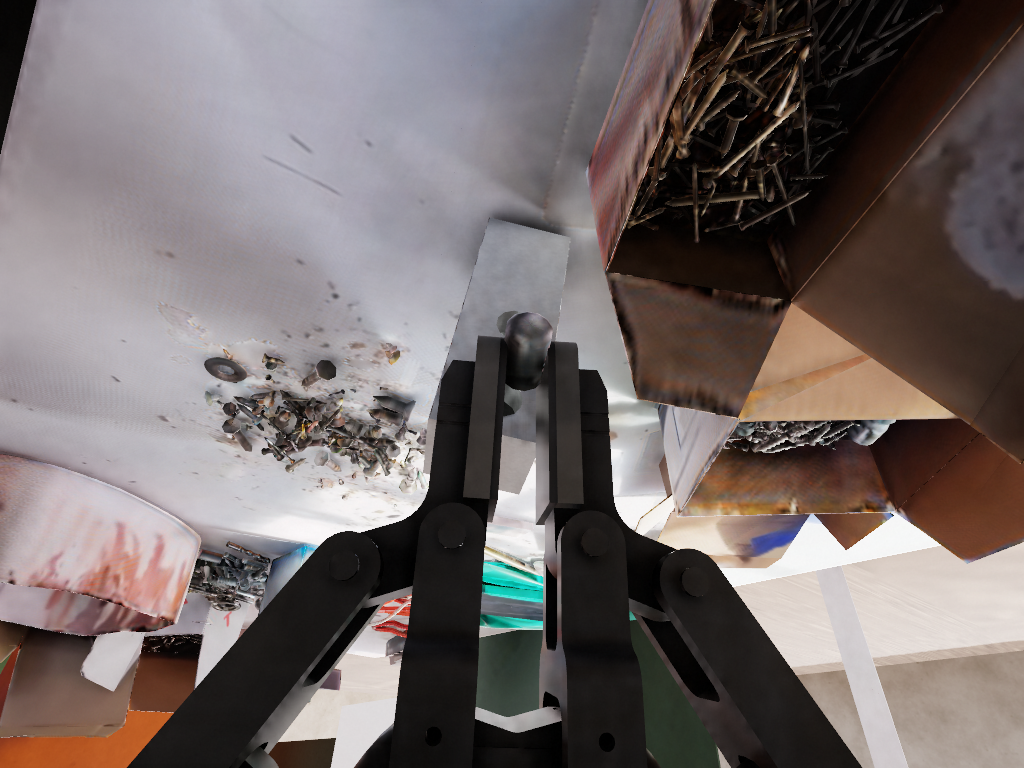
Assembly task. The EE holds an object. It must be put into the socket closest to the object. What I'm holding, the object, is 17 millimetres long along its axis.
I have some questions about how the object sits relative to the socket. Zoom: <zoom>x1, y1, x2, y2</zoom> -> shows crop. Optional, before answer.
<zoom>370, 260, 610, 500</zoom>
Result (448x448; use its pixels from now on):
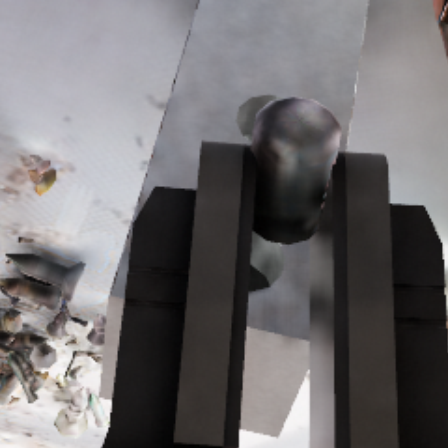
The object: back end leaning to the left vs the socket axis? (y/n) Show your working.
Leading end at [283, 211]
10 mm back along its center line: [292, 161]
If it were straight, that would be at [299, 161]
The difference has a component of 7.2 px to the left
At about 8.37 px/mm, that's 7.2 / 8.37 = 0.9 mm
Its back end leans asin(0.9 / 10) = 5° that way, so its leading end points to the right
Answer: yes
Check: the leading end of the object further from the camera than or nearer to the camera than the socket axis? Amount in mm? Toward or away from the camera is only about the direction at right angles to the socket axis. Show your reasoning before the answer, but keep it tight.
Leading end at [283, 211], socket at [244, 257]
Gap along the axis ≈ 25.1 mm
Pushed straight in, it lands at [251, 313]
Its miss has a component of 51.8 px nearer to the camera
Scale that way ≈ 5.53 px/mm
Offset = 51.8 / 5.53 = 9.4 mm
Answer: 9.4 mm nearer
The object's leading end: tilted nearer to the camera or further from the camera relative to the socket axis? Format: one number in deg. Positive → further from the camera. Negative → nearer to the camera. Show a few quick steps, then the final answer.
Leading end at [283, 211]
10 mm back along its center line: [292, 161]
If it were straight, that would be at [299, 161]
The difference has a component of 1.5 px nearer to the camera
At about 6.29 px/mm, that's 1.5 / 6.29 = 0.2 mm
Its back end leans asin(0.2 / 10) = 1° that way, so its leading end points further from the camera
Answer: 1
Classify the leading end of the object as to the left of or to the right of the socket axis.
right
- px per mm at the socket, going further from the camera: 5.3
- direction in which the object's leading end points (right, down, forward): [-0.08, 0.58, 0.81]
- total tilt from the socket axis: 5°
